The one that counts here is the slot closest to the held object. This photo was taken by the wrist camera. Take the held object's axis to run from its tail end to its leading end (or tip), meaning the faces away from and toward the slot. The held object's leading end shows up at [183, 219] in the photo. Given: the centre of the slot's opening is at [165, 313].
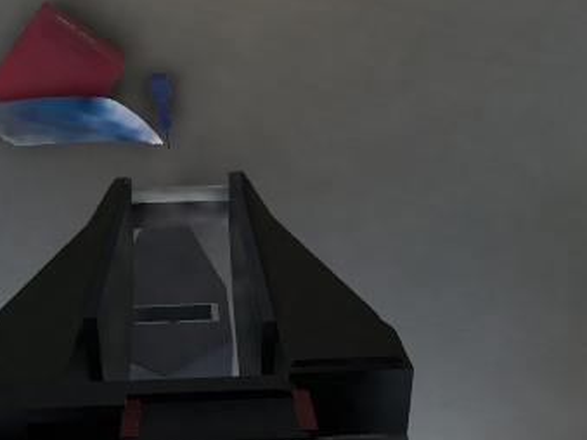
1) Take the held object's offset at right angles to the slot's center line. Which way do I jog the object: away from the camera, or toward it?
away
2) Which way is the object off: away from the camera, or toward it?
toward
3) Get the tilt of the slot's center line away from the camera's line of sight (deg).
47
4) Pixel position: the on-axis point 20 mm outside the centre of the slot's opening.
[164, 265]
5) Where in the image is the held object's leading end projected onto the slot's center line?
[163, 211]
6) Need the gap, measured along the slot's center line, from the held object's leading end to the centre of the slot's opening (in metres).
0.0410
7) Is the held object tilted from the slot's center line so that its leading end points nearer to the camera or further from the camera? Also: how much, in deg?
14° further
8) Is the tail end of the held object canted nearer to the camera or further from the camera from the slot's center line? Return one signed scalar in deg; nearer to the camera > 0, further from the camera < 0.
14
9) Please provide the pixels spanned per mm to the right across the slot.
3.0
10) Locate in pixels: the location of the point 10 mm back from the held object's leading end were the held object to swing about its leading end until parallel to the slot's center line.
[183, 191]
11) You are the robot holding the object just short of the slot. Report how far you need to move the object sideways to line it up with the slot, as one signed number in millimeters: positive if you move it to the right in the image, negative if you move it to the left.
-6.0 mm
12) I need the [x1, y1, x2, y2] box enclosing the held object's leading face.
[133, 210, 233, 228]
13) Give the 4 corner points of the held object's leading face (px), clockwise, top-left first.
[134, 213], [231, 210], [233, 225], [133, 228]
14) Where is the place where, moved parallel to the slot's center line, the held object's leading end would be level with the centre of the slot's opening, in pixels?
[183, 323]
